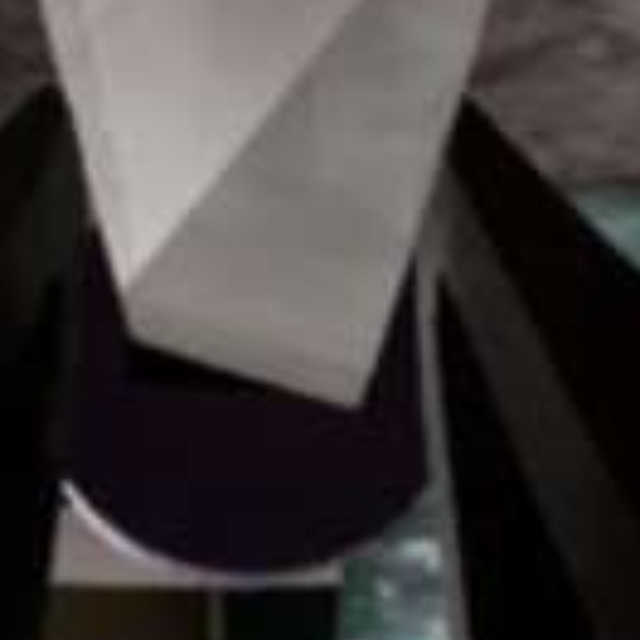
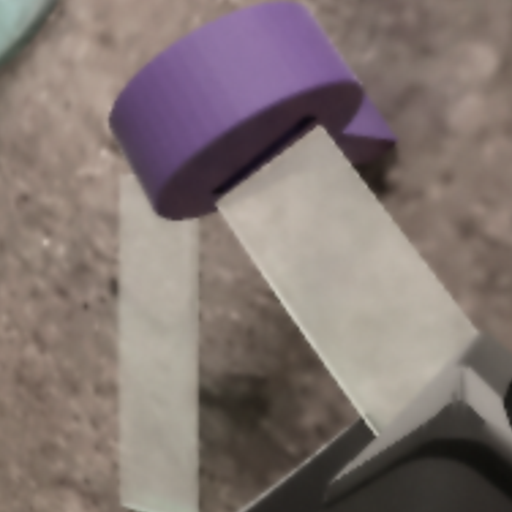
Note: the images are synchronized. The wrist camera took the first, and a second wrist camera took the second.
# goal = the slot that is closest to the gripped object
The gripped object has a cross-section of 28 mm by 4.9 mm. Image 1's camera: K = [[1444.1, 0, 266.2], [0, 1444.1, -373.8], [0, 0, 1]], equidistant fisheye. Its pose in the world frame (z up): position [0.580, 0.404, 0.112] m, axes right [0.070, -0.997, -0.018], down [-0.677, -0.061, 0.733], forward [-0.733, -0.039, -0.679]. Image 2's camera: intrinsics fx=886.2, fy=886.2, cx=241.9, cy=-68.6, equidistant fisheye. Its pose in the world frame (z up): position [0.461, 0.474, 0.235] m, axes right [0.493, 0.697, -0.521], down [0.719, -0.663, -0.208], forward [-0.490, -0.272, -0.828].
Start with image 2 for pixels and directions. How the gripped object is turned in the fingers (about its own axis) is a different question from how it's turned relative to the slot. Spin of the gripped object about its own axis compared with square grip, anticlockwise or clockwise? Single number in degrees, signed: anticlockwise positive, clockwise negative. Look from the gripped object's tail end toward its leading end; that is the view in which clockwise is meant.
-18

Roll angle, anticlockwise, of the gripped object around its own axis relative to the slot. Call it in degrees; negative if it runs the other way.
-17

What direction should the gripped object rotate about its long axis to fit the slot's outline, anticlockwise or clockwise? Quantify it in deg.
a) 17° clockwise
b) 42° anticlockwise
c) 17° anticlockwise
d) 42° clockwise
c

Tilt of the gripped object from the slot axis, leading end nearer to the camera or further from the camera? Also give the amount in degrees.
further, 1°
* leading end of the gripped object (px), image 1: (250, 357)
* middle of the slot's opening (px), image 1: (249, 364)
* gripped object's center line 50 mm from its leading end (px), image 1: (250, 221)
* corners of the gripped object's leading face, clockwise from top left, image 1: (145, 302), (370, 373), (358, 410), (130, 338)
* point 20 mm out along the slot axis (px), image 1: (260, 321)
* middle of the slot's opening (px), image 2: (262, 156)
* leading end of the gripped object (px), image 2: (269, 166)
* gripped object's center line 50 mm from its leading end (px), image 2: (407, 357)
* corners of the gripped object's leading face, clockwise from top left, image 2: (213, 202), (319, 124), (324, 128), (221, 205)
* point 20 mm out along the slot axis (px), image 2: (311, 234)
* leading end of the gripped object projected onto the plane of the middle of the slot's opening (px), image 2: (263, 156)
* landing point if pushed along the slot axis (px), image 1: (248, 362)
